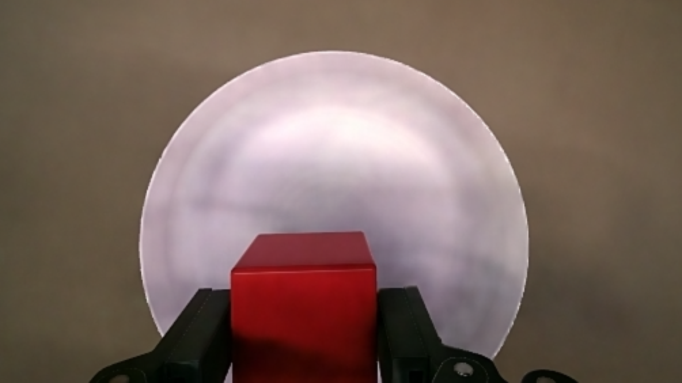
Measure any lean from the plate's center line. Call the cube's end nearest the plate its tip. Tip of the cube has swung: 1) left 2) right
1
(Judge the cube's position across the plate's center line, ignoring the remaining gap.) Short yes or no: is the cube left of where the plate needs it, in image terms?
Yes
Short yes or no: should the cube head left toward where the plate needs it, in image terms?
No
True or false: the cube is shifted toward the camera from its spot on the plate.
False
